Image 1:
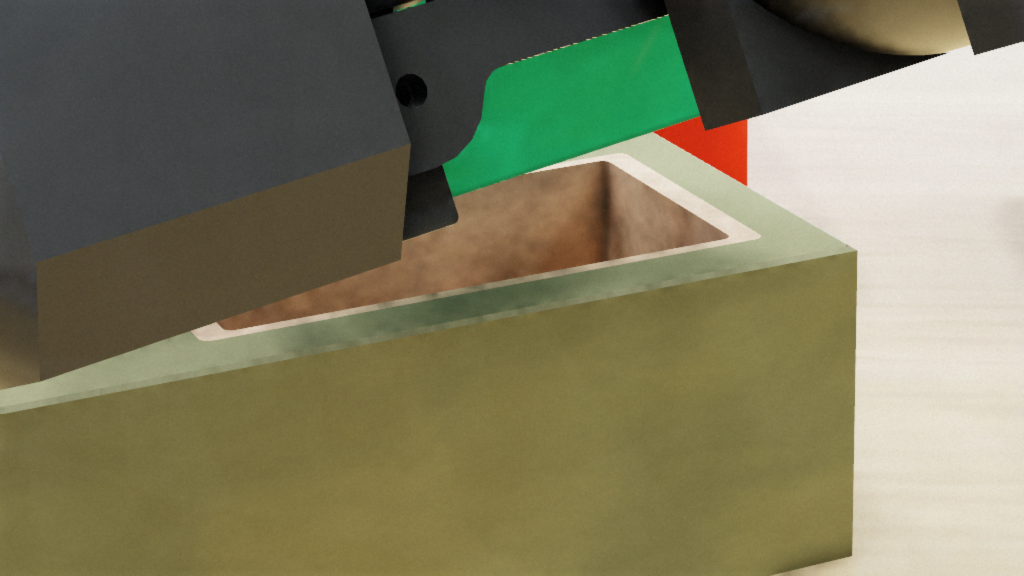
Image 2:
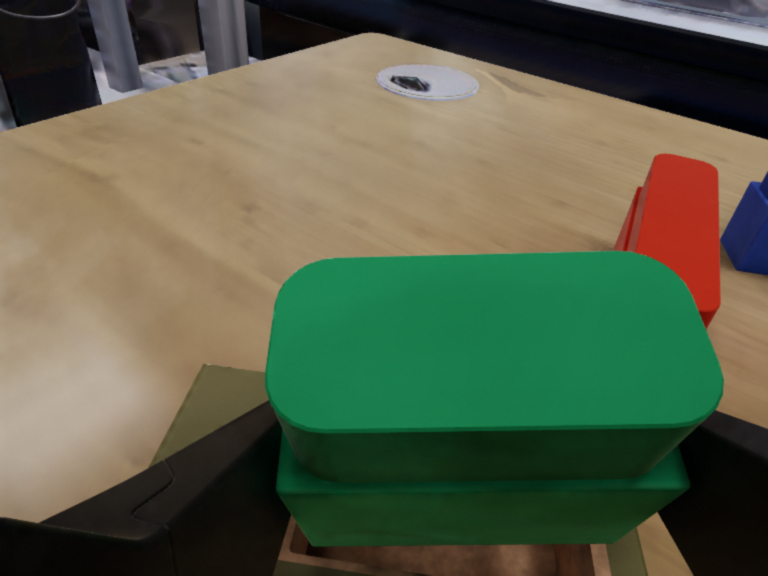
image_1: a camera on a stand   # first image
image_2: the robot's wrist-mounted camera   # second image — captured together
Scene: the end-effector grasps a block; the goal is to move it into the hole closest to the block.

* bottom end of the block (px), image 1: (435, 121)
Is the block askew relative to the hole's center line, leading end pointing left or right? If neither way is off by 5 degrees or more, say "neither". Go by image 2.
neither
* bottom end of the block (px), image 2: (456, 469)
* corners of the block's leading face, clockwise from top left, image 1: (154, 130), (577, 2), (712, 113), (273, 257)
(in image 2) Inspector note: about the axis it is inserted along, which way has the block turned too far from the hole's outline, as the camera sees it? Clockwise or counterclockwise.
counterclockwise
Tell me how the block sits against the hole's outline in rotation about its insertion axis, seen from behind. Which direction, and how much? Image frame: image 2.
Counterclockwise, 8 degrees
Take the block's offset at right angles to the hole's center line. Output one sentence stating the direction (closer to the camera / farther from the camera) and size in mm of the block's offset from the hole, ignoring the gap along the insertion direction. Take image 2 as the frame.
The block is 1.7 mm closer to the camera.
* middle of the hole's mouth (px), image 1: (431, 239)
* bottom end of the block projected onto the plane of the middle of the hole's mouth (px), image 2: (446, 507)
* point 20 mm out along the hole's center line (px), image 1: (425, 89)
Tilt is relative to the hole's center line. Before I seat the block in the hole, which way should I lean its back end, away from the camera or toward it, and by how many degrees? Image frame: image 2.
Away from the camera, by 16 degrees.
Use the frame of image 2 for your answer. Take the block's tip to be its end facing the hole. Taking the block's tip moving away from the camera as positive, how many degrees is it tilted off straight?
16°
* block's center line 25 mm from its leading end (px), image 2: (465, 425)
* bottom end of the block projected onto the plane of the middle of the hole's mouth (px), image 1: (440, 242)
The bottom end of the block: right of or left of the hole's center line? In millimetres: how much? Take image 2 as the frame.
right, 0.9 mm
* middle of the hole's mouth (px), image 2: (444, 500)
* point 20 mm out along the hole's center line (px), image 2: (456, 451)
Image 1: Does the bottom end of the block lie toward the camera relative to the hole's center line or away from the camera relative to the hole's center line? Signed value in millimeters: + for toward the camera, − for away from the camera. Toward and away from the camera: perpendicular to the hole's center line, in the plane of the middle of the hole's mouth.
1.4
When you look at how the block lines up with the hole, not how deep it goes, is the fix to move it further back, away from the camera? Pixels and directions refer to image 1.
Yes
